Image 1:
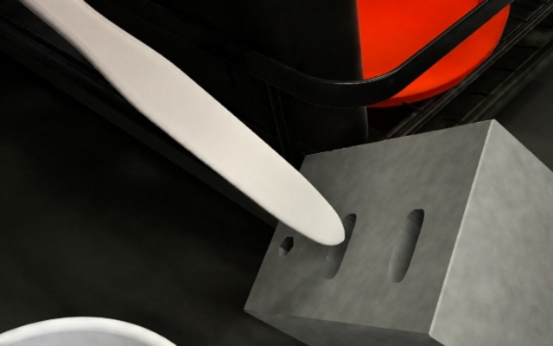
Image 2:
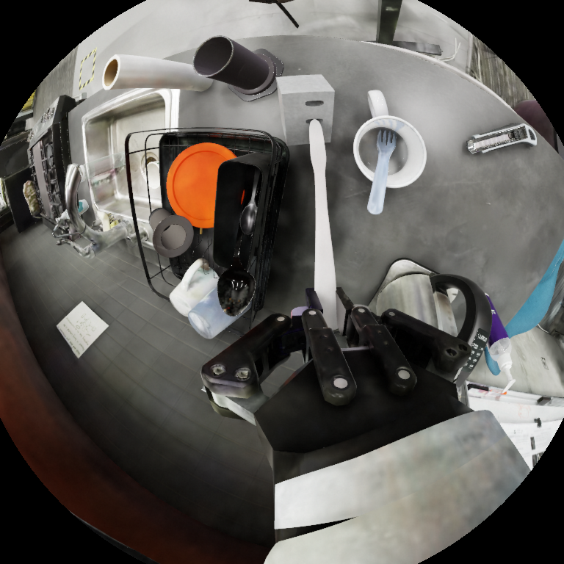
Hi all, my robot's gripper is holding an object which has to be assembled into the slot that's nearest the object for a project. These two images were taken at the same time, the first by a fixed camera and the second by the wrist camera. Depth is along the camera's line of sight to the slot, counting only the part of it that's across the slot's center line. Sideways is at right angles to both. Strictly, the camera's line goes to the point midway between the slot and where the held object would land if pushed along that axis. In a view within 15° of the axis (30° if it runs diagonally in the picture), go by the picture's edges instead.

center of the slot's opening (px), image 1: (339, 245)
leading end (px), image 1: (342, 239)
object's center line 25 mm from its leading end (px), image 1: (272, 184)
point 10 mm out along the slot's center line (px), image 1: (312, 228)
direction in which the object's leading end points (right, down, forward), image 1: [0.74, 0.60, 0.32]
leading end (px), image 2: (314, 119)
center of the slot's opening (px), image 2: (314, 121)
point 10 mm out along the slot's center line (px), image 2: (316, 125)
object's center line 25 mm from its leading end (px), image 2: (316, 133)
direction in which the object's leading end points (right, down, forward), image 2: [0.02, -0.98, 0.17]
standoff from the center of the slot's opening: 2.7 mm
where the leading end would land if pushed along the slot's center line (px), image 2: (314, 118)
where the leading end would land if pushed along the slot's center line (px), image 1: (349, 244)

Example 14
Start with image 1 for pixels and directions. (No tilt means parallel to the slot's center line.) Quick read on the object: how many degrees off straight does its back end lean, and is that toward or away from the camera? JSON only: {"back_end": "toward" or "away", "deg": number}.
{"back_end": "away", "deg": 9}

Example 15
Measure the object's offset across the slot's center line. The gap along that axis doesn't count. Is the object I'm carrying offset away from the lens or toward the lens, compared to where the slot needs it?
It's offset toward the lens.

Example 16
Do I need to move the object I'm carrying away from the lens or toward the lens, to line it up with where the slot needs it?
I need to move it away from the lens.

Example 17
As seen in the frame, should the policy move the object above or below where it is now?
Below

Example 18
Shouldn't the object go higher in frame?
No

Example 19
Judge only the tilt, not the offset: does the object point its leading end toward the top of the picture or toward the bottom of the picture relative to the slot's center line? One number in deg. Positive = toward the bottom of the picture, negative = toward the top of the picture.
5

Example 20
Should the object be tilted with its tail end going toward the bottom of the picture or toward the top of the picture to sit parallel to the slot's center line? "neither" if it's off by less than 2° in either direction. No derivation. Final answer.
down
